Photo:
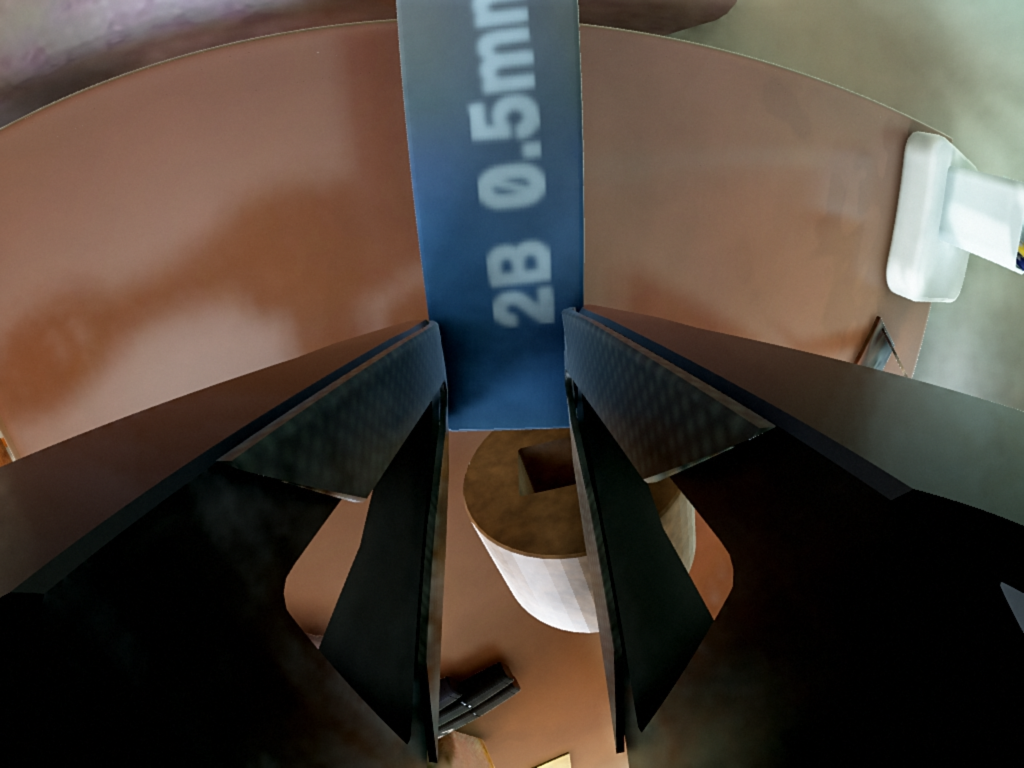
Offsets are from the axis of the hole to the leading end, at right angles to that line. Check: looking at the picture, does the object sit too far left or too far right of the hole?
Too far left

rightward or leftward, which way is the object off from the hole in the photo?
leftward

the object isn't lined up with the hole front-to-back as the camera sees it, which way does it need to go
back, away from the camera

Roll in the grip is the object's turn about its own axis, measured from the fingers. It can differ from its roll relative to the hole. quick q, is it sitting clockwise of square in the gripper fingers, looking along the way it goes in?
yes

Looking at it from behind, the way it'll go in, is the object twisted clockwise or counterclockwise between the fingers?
clockwise

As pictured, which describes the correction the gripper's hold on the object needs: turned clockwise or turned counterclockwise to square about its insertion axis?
It needs to be turned counterclockwise.

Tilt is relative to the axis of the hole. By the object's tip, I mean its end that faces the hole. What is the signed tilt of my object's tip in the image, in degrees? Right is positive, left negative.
-14°

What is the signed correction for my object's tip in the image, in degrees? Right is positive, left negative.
14°
